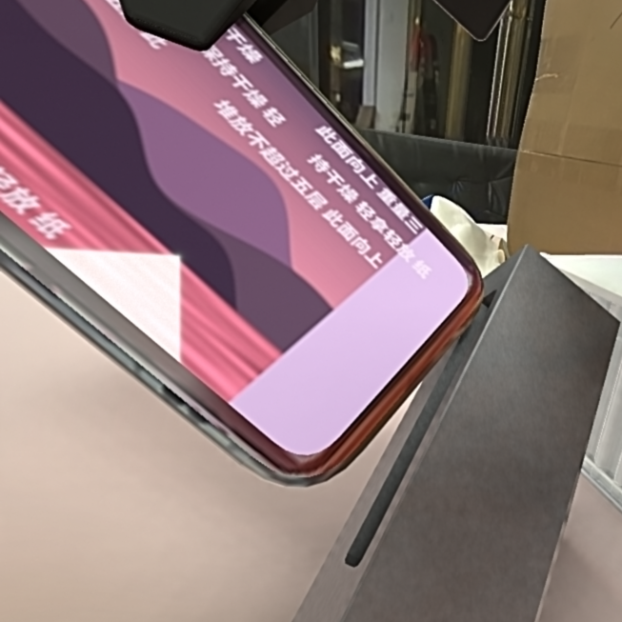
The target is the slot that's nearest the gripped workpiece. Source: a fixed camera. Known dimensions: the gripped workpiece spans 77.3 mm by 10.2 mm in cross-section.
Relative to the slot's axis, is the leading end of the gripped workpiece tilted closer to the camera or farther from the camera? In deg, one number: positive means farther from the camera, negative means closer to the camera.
-3
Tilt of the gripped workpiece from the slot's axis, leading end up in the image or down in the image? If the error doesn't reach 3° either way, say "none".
down
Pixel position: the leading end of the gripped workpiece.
x=417, y=383
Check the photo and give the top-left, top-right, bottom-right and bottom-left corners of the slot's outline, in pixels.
x=479, y=300, x=499, y=286, x=357, y=569, x=342, y=562
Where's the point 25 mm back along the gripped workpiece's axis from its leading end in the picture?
x=344, y=312
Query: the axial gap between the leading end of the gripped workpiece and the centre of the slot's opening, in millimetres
6.2
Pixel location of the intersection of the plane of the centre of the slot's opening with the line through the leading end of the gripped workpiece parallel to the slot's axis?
x=437, y=396
